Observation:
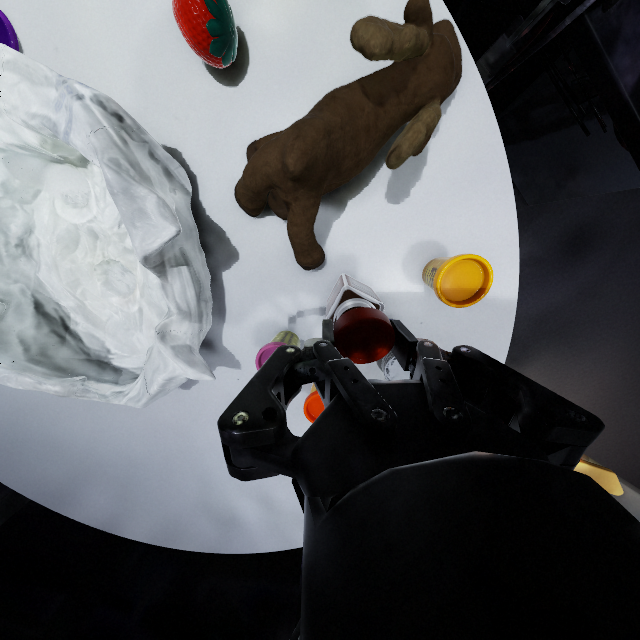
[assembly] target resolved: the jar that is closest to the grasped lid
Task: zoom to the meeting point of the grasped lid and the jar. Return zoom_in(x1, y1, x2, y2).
zoom_in(320, 280, 420, 380)
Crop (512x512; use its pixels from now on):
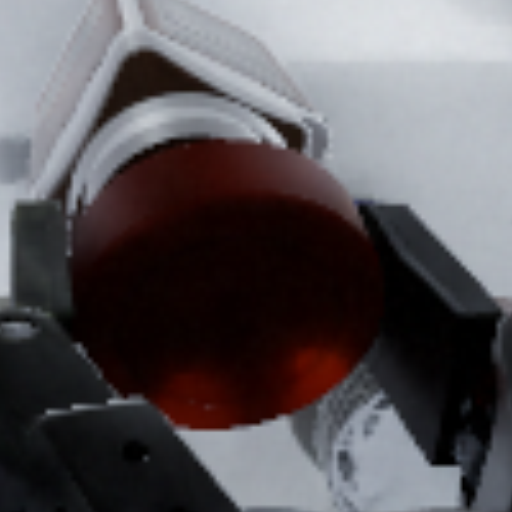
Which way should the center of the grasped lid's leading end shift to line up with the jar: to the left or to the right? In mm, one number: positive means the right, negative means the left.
-2
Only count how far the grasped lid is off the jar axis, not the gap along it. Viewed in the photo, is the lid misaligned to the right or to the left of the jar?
Right
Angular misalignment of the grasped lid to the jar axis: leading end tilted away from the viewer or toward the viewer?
Toward
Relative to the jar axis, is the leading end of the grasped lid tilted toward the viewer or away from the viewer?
Toward
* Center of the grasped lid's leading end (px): [211, 263]
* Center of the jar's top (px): [193, 237]
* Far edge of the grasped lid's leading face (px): [241, 365]
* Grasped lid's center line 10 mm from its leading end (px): [223, 307]
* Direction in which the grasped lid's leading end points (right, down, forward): [-0.02, -0.59, 0.81]
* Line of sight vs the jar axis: 22.7°
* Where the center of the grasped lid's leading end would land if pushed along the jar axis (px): [205, 243]
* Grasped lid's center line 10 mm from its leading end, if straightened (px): [220, 291]
